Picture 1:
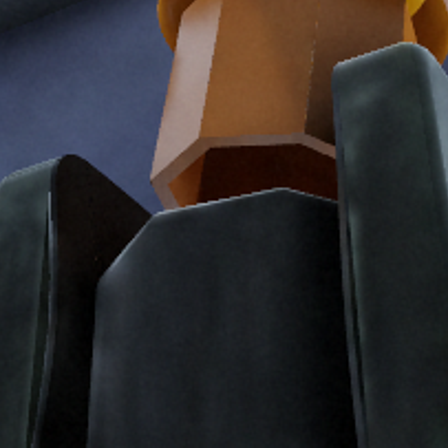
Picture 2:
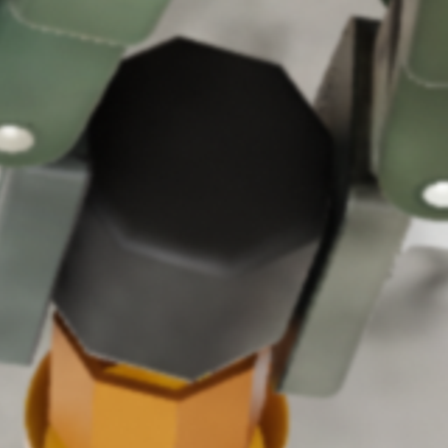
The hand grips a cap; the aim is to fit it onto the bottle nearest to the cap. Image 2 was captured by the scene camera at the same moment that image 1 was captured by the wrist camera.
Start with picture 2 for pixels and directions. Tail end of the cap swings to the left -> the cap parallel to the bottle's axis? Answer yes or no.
Yes
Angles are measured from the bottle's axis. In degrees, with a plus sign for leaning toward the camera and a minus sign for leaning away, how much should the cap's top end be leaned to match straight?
-3°
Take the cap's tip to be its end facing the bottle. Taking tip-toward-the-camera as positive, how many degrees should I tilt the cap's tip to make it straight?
3 degrees
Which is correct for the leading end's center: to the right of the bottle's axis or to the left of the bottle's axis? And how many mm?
Left, 0.4 mm
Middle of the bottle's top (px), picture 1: (281, 204)
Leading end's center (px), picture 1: (267, 270)
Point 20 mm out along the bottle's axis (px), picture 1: (252, 437)
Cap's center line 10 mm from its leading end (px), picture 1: (272, 387)
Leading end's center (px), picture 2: (163, 269)
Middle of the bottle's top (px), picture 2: (164, 309)
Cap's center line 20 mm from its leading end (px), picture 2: (202, 156)
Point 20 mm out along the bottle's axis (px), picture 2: (173, 187)
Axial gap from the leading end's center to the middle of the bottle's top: 6.2 mm
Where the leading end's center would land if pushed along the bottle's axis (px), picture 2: (161, 306)
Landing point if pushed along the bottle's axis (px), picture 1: (275, 203)
